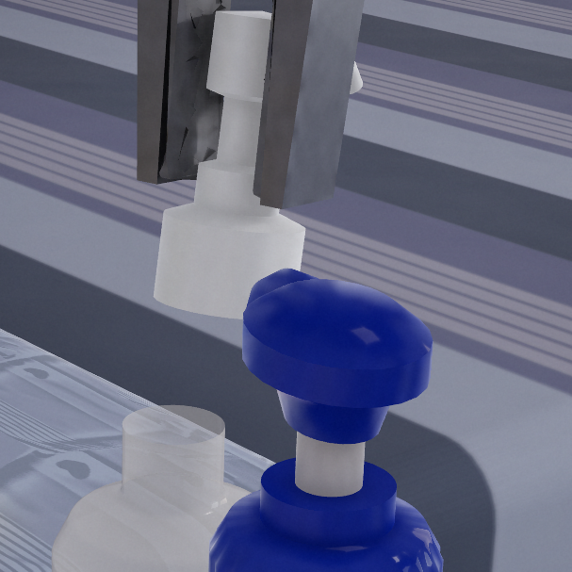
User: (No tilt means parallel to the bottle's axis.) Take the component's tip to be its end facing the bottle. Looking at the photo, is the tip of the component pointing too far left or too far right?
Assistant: It's pointing too far left.

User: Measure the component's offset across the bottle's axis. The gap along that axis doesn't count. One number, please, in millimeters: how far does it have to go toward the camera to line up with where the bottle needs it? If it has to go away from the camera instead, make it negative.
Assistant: -7.6 mm

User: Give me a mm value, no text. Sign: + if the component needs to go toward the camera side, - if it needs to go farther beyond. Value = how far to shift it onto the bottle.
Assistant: -7.6

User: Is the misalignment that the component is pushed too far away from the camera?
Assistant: No

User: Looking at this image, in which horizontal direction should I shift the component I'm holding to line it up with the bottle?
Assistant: To the left.

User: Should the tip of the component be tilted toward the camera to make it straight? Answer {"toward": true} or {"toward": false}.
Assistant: {"toward": false}

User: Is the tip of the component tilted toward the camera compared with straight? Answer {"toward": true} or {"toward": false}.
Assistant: {"toward": true}

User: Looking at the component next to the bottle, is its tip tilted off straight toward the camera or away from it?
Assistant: Its tip is tilted off toward the camera.
